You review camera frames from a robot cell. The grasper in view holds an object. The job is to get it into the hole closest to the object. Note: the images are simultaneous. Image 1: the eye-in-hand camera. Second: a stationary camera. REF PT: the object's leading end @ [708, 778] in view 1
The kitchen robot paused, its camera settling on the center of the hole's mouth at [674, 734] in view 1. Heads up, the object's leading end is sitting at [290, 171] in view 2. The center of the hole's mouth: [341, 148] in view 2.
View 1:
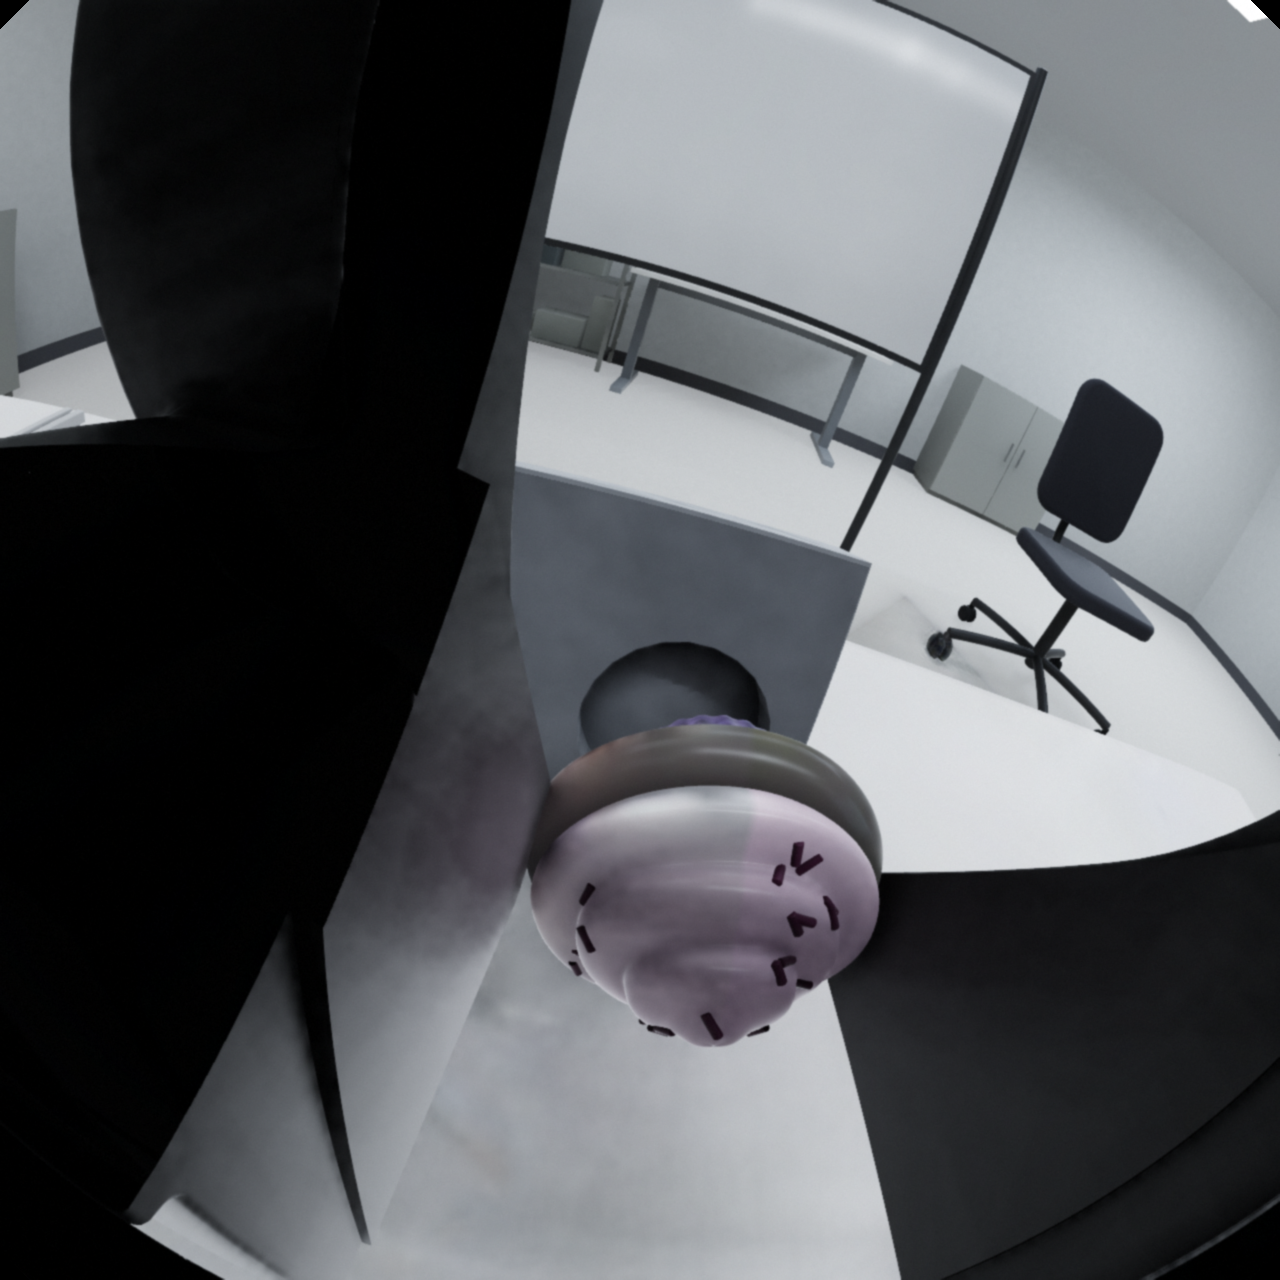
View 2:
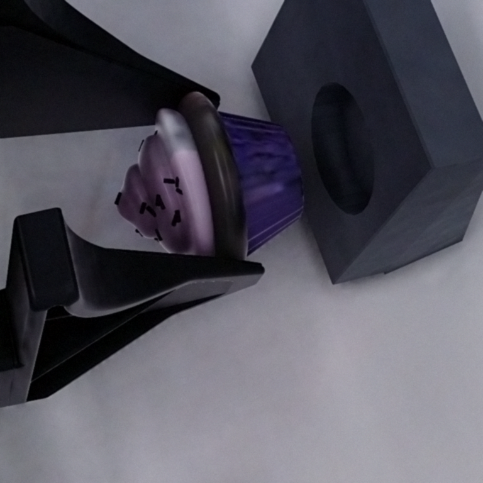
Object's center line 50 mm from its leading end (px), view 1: [713, 1025]
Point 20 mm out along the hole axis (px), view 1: [682, 783]
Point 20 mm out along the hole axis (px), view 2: [282, 161]
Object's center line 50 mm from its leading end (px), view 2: [126, 206]
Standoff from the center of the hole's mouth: 19.6 mm
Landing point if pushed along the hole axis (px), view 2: [348, 158]
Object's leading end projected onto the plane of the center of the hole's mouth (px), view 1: [696, 731]

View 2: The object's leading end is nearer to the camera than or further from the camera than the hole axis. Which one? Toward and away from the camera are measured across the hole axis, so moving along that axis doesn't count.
Nearer

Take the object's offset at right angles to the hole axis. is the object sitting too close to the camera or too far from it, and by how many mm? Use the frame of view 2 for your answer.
too close to the camera, 3.4 mm

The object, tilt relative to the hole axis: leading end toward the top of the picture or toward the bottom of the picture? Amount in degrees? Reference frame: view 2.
0 degrees

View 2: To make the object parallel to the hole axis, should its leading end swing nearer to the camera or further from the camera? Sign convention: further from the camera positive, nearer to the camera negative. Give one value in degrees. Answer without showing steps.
10

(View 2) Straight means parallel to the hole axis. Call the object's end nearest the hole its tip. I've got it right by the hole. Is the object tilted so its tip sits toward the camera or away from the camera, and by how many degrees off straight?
Tip toward the camera, 10°

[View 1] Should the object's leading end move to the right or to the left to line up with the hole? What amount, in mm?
Left, 4.8 mm

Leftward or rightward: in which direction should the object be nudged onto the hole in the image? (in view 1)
Leftward
